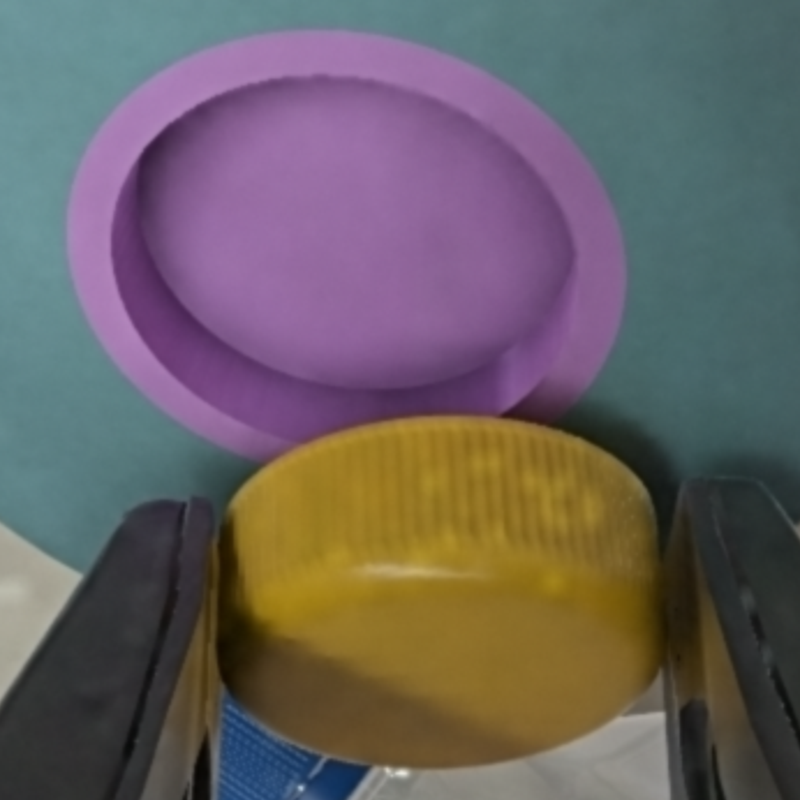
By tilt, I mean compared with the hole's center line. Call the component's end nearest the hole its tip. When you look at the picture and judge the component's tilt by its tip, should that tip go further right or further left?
The tip should go further right.
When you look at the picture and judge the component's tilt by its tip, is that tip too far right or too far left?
The tip is too far left.
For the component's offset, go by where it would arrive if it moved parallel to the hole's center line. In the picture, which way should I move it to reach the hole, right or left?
left
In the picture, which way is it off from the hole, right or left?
right
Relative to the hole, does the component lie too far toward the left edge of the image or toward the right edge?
It lies too far toward the right edge.
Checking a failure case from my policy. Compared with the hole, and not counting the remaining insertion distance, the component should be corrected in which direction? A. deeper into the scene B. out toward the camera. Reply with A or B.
B
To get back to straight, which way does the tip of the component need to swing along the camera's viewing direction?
Away from the camera
